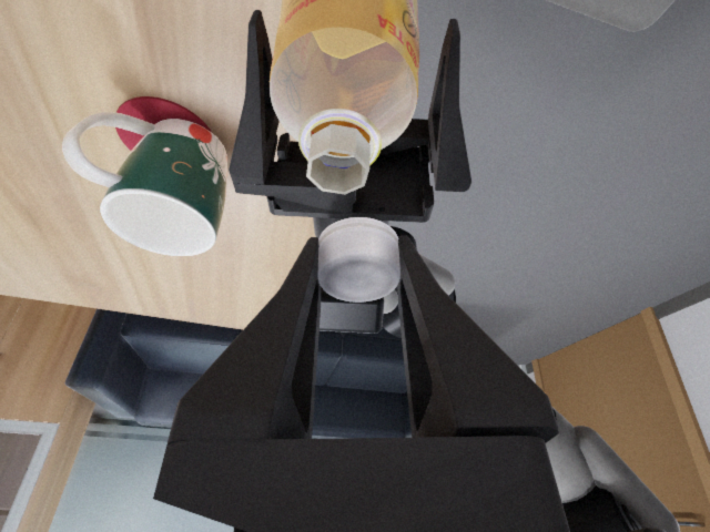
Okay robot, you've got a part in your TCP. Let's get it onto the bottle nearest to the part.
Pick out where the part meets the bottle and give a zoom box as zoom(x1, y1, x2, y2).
zoom(230, 70, 430, 270)
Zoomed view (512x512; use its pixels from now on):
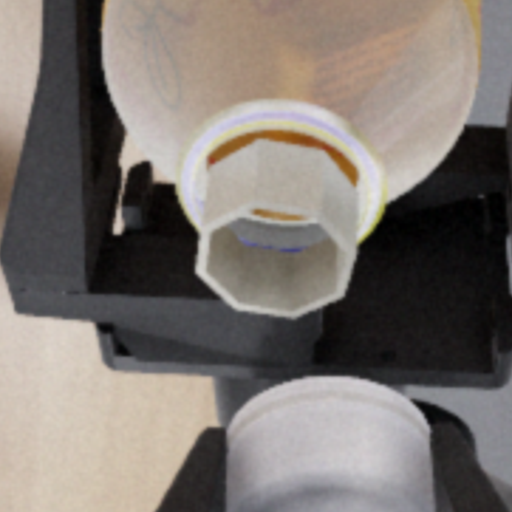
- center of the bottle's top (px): [275, 263]
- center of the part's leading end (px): [328, 449]
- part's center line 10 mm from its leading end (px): [329, 504]
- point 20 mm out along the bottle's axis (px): [265, 372]
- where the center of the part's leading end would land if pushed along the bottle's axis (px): [333, 325]
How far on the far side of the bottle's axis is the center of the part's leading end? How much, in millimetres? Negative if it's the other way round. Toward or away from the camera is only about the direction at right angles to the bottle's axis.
13
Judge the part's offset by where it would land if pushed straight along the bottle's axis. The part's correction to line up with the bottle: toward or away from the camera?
Toward
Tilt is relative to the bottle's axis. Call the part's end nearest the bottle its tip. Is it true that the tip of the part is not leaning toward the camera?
Yes
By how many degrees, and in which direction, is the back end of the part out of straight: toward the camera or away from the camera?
7°, toward the camera
